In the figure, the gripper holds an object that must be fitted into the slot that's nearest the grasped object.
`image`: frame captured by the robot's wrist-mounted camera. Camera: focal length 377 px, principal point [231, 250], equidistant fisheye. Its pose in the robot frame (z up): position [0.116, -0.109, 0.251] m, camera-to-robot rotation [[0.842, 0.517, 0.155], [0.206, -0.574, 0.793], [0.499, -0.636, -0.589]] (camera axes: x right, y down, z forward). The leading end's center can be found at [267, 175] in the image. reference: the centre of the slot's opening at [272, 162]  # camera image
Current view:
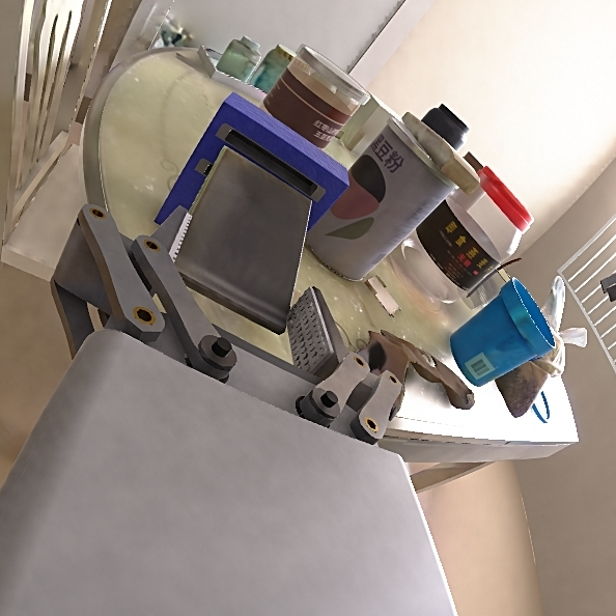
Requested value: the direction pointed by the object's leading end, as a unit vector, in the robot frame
[-0.05, 0.97, 0.23]
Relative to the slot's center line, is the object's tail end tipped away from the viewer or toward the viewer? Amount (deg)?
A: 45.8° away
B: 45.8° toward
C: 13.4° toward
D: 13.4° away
D
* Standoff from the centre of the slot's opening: 17.7 mm
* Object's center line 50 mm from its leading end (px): [250, 226]
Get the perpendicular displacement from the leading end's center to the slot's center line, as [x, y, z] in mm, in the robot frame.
[-0.4, 0.0, 2.3]
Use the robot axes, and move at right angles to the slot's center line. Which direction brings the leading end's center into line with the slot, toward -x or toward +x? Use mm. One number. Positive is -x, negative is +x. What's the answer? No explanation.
+0.4
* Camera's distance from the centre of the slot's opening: 26.9 cm
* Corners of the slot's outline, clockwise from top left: [231, 128], [318, 186], [310, 196], [224, 139]
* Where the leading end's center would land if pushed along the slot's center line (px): [271, 165]
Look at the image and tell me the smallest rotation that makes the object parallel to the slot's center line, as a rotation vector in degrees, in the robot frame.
[-13, 0, -3]
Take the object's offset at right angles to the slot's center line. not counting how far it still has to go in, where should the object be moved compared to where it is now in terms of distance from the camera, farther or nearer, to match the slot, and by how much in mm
nearer, 2.4 mm
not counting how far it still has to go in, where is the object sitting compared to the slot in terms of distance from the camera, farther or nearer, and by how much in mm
farther, 2.4 mm
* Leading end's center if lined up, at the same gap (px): [269, 172]
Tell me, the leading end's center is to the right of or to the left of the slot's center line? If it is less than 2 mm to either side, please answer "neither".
neither
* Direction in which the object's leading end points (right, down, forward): [0.27, -0.73, 0.63]
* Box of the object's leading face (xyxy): [220, 144, 313, 205]
